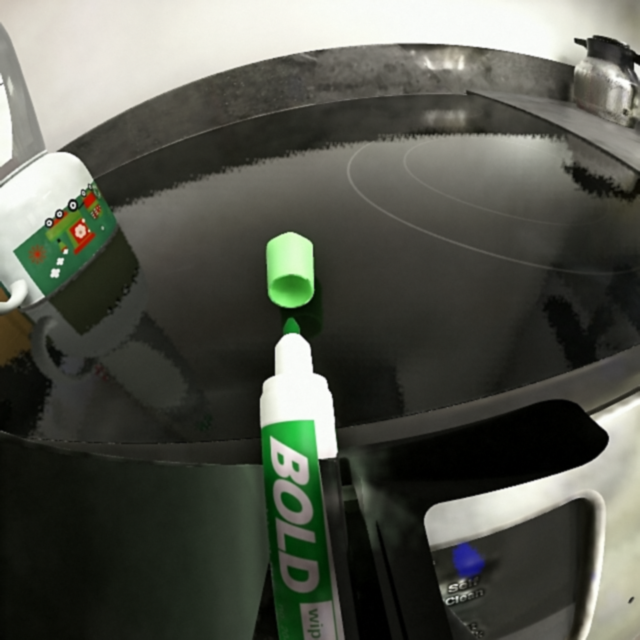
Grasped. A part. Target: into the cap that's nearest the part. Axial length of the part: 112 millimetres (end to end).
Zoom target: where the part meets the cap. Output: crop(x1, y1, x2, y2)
crop(180, 200, 460, 480)
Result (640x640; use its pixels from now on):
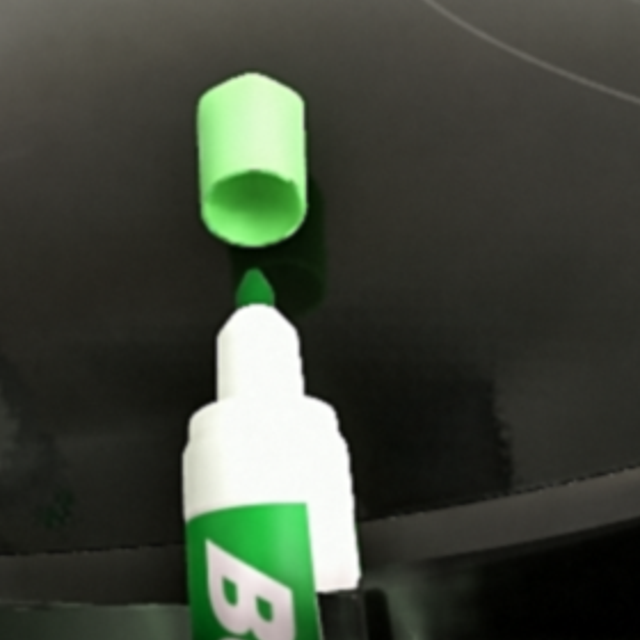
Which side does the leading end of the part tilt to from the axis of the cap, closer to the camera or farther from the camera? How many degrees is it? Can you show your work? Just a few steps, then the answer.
If it were straight, the part would be seen about 47° from end-on
It's seen about 58° from end-on
Its rear end leans 58 - 47 = 11° farther from the camera, so its leading end points closer to the camera
Answer: 11° closer
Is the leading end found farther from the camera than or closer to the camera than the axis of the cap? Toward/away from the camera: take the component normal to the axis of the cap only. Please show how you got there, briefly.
Leading end at [253, 271], cap at [253, 209]
Gap along the axis ≈ 19.7 mm
Pushed straight in, it lands at [249, 169]
Its miss has a component of 39.9 px closer to the camera
Scale that way ≈ 5.3 px/mm
Offset = 39.9 / 5.3 = 7.5 mm
Answer: closer
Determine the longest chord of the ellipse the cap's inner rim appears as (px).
96
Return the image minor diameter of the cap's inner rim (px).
71
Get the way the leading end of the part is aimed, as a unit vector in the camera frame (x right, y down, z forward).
[-0.10, -0.84, 0.53]
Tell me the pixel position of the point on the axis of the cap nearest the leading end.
[258, 311]
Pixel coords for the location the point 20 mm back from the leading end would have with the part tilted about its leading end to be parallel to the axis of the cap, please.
[260, 413]
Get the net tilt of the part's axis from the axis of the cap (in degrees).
11
